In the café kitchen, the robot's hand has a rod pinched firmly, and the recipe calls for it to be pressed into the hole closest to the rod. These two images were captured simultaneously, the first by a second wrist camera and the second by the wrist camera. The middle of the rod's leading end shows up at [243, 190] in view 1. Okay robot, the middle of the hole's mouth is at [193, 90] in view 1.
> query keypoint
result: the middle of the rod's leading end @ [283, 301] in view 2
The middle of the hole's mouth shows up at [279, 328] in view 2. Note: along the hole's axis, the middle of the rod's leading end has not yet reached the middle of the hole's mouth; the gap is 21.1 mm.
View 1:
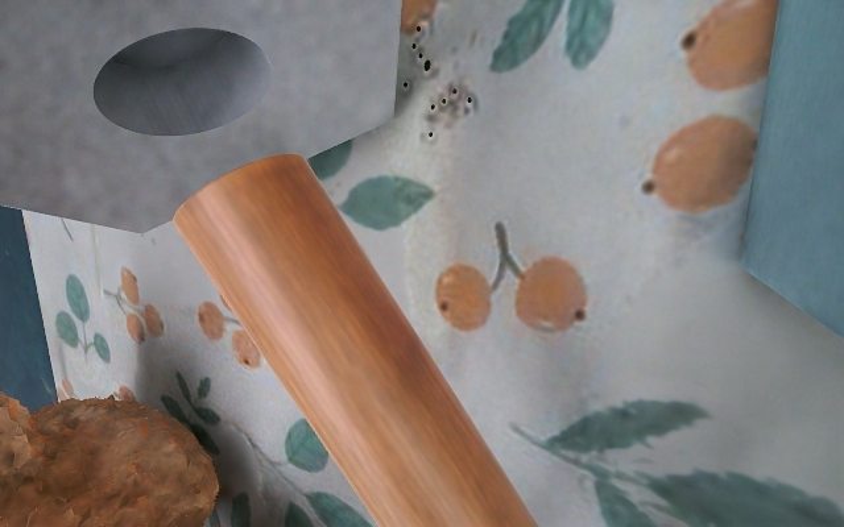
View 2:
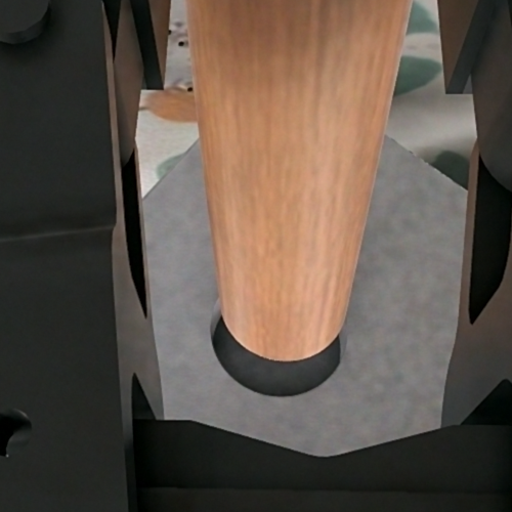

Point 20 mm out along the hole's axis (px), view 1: [241, 185]
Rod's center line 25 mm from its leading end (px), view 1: [317, 302]
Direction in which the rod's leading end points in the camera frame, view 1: [-0.52, -0.85, -0.09]
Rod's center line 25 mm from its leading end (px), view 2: [286, 244]
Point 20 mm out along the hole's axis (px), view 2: [283, 302]
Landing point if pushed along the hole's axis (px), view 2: [279, 329]
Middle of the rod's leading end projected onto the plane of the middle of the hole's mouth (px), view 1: [191, 90]

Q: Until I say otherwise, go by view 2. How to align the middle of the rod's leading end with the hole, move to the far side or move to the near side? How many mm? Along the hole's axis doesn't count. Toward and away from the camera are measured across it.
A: 0.2 mm to the far side

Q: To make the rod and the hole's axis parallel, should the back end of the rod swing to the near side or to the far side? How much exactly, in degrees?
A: 7° to the near side

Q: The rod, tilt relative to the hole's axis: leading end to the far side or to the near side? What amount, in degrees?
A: 7° to the near side

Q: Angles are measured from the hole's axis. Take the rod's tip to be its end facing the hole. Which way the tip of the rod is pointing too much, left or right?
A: It points too much to the right.

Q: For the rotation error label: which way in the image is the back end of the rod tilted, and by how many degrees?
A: Left, 2°
